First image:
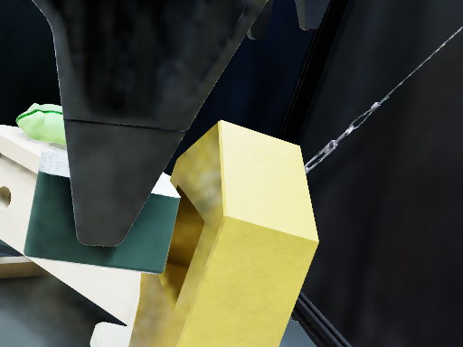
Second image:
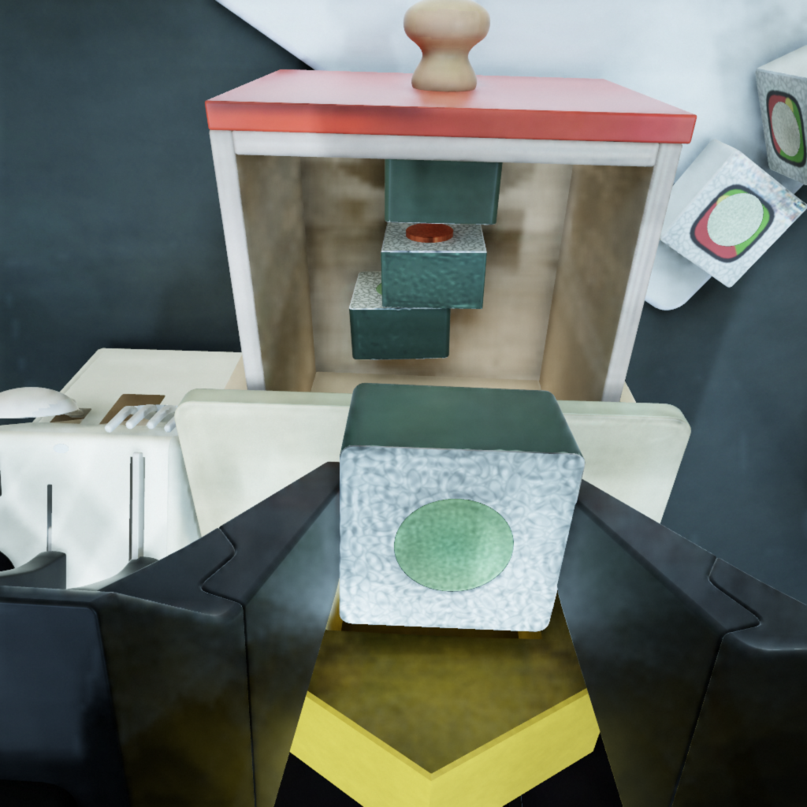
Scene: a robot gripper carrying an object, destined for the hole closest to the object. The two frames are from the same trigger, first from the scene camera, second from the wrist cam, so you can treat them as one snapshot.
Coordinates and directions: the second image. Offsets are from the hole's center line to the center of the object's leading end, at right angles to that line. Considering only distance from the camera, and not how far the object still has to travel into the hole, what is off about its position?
It is too close to the camera
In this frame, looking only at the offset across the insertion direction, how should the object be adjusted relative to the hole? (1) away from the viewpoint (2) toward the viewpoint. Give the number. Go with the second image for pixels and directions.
1
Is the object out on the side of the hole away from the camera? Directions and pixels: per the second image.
No
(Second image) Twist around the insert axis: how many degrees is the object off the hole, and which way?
1.7°, counterclockwise
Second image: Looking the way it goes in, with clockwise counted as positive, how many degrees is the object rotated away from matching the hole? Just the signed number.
-1.7
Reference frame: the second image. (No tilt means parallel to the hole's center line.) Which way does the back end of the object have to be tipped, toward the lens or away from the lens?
Toward the lens
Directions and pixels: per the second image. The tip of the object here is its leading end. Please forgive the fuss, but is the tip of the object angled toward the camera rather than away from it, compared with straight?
Yes
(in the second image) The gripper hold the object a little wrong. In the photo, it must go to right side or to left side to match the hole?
Left side
